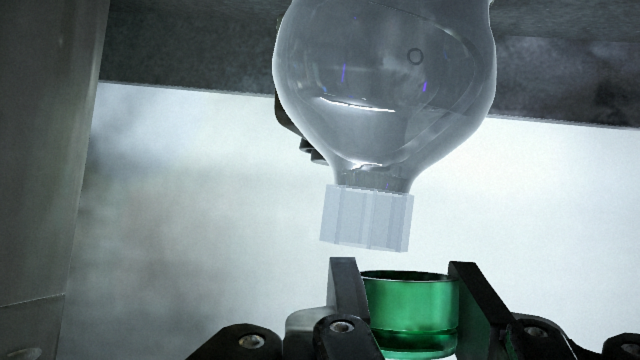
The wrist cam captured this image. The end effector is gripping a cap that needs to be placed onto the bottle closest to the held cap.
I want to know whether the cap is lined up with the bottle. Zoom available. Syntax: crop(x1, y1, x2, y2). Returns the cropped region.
crop(290, 30, 620, 360)
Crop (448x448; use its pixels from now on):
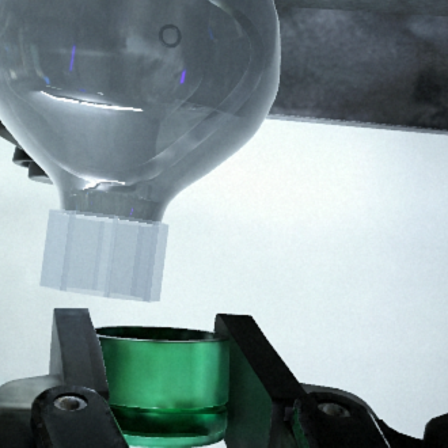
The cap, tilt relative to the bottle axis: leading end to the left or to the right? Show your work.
Leading end at (154, 332)
10 mm back along its center line: (153, 382)
If it were straight, that would be at (148, 381)
The difference has a component of 5.2 px to the right
At about 4.98 px/mm, that's 5.2 / 4.98 = 1.0 mm
Its rear end leans asin(1.0 / 10) = 6° that way, so its leading end points to the left
Final answer: Left
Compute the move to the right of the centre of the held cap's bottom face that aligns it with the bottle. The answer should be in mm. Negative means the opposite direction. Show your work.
Leading end at (154, 332), bottle at (99, 293)
Gap along the axis ≈ 6.2 mm
Pushed straight on, it lands at (158, 302)
Its miss has a component of 59.1 px to the right
Scale that way ≈ 4.87 px/mm
Offset = 59.1 / 4.87 = 12.1 mm
Final answer: -12.1
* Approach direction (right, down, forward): [0.13, -0.99, 0.05]
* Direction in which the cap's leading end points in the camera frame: [0.03, -1.00, 0.06]
